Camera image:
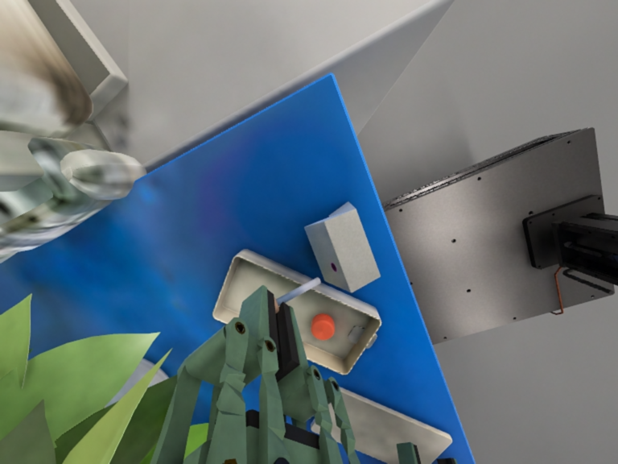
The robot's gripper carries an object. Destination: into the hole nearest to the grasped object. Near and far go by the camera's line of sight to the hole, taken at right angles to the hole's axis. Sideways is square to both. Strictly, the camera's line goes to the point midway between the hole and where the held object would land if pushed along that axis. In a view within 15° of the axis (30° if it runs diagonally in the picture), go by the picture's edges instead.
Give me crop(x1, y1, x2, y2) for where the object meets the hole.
crop(270, 220, 370, 320)
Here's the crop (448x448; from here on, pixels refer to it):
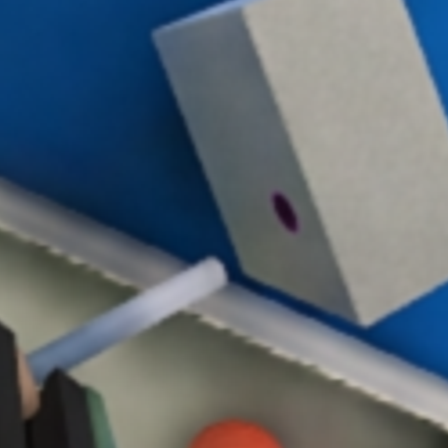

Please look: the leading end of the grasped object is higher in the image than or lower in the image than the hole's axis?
Lower

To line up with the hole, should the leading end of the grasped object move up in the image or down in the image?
Up

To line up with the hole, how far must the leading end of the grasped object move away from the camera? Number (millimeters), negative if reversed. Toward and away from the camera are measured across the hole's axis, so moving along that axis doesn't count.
-14.9

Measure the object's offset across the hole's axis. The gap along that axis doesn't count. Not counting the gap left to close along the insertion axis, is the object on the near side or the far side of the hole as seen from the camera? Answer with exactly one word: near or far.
far

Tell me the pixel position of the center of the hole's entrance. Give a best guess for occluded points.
(284, 212)

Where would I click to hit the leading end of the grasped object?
(221, 269)

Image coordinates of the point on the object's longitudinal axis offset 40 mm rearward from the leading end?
(33, 366)

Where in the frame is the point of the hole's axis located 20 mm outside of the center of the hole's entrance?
(191, 258)

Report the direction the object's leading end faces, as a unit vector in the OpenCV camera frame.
[0.88, -0.37, 0.31]

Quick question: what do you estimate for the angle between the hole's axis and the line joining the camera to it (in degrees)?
69°

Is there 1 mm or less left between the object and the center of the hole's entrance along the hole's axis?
No

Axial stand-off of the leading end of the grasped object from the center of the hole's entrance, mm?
11.7 mm

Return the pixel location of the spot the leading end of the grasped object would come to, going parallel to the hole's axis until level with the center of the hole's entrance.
(271, 244)
